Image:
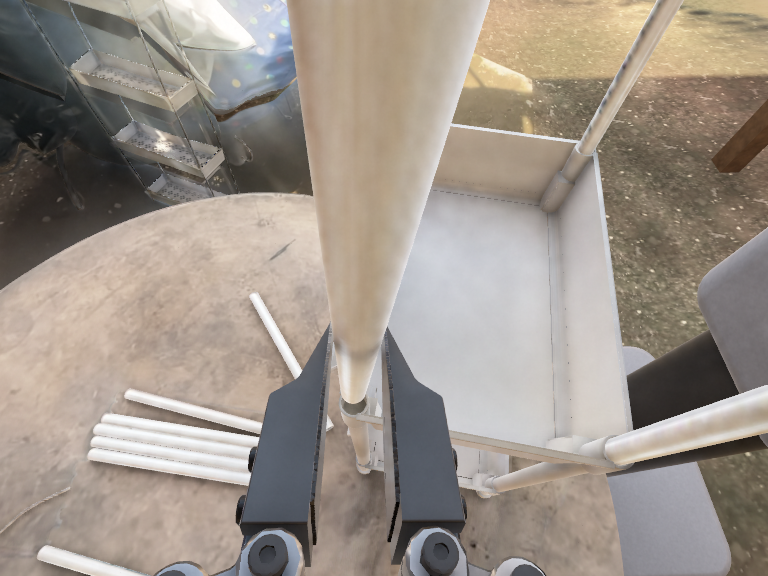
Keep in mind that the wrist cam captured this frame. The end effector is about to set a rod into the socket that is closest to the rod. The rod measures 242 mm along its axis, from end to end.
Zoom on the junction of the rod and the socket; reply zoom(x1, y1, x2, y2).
zoom(290, 340, 400, 450)
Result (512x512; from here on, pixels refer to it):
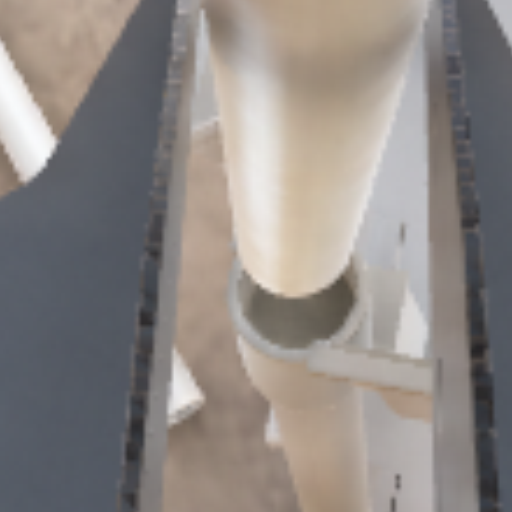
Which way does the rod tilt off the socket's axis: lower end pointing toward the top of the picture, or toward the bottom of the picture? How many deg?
Up, 8°
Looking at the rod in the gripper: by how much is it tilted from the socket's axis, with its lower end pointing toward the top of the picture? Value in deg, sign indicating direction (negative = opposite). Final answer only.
8
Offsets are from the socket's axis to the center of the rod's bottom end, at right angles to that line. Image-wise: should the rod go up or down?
Down
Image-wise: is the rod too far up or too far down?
Too far up
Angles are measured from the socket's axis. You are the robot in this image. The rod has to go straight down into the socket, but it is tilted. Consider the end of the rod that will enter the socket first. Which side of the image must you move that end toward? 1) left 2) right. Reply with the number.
2
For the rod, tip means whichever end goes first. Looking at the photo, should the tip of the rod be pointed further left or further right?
It should be pointed further right.
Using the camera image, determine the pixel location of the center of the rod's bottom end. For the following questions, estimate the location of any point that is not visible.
(295, 236)
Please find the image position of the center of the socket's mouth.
(298, 288)
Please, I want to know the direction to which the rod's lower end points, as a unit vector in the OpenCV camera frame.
[-0.08, 0.37, 0.93]
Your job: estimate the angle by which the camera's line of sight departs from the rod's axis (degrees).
7°
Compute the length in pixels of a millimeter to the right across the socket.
7.9
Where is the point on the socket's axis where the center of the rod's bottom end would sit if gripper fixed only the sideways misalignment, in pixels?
(293, 260)
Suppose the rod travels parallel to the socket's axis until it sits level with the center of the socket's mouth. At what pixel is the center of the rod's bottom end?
(299, 265)
